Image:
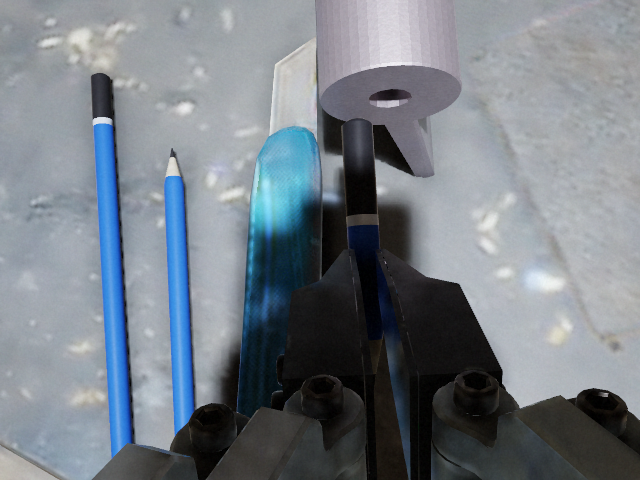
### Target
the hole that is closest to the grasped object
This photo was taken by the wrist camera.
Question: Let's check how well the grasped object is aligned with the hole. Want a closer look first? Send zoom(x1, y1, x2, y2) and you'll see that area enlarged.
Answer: zoom(270, 20, 510, 260)
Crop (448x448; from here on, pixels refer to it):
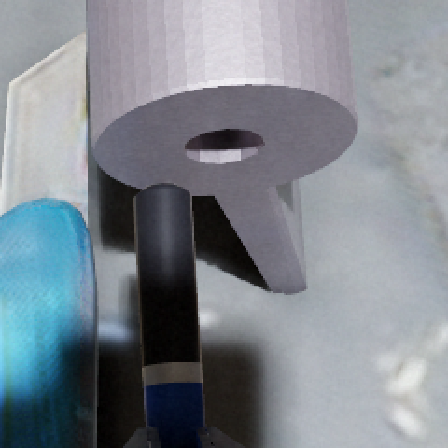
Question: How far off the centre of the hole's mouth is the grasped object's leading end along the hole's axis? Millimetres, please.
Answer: 7.4 mm
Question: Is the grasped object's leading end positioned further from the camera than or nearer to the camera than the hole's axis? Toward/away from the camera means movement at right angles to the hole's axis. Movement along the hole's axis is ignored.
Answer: Nearer
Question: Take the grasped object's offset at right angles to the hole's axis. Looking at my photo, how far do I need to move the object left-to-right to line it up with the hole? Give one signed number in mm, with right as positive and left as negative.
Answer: +8.5 mm
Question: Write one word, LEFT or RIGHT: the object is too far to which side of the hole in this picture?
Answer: LEFT
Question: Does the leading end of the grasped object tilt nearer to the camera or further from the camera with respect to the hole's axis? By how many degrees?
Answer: 5.6 deg nearer
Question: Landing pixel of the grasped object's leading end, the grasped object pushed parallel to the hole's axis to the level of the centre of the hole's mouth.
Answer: (158, 131)
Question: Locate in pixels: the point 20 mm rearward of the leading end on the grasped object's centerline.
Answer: (170, 338)
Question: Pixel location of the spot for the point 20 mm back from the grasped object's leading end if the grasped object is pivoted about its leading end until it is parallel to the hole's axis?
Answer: (169, 335)
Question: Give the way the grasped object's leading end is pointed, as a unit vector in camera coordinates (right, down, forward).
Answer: [-0.05, -1.00, 0.08]
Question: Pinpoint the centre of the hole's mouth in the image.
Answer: (223, 146)
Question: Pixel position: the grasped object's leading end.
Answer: (161, 185)
